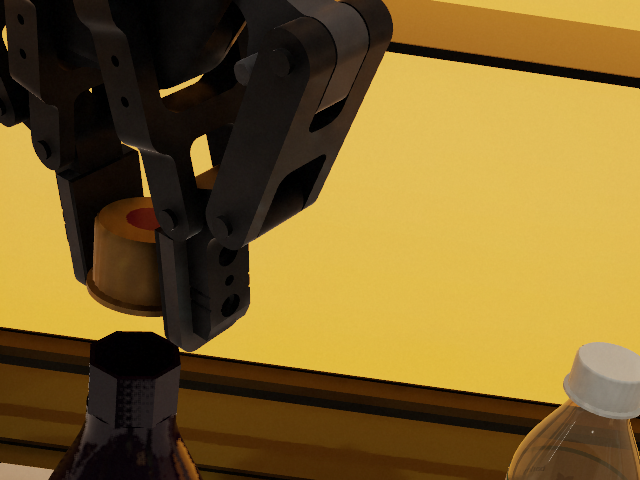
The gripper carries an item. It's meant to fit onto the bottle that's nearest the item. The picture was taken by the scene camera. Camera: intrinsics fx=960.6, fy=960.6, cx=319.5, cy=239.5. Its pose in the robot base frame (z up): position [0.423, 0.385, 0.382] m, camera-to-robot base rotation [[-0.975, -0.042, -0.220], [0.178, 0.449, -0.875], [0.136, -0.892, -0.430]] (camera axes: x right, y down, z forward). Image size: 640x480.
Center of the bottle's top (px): x=135, y=353
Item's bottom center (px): x=149, y=285
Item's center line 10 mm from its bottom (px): x=151, y=252
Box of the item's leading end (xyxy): [86, 257, 209, 317]
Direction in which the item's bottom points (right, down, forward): [-0.13, 0.89, 0.43]
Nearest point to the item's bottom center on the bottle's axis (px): x=139, y=289
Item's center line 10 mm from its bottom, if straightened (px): x=151, y=252
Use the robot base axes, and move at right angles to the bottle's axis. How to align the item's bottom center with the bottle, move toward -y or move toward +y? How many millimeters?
2.4 mm +y
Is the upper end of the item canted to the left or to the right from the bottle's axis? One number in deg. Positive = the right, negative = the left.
0
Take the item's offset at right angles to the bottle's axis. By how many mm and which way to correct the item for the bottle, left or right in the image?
2.4 mm left
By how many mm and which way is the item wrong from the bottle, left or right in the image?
2.4 mm right
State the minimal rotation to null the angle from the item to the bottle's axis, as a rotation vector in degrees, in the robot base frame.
[0, 0, 0]
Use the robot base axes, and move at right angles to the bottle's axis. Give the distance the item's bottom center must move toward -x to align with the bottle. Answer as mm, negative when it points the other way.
-2.6
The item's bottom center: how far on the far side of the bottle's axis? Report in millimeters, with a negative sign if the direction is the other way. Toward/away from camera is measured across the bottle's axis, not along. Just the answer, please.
2.6
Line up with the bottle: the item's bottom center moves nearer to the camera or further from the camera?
Nearer
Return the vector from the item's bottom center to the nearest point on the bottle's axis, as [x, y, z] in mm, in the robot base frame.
[2.6, 2.4, 0.0]
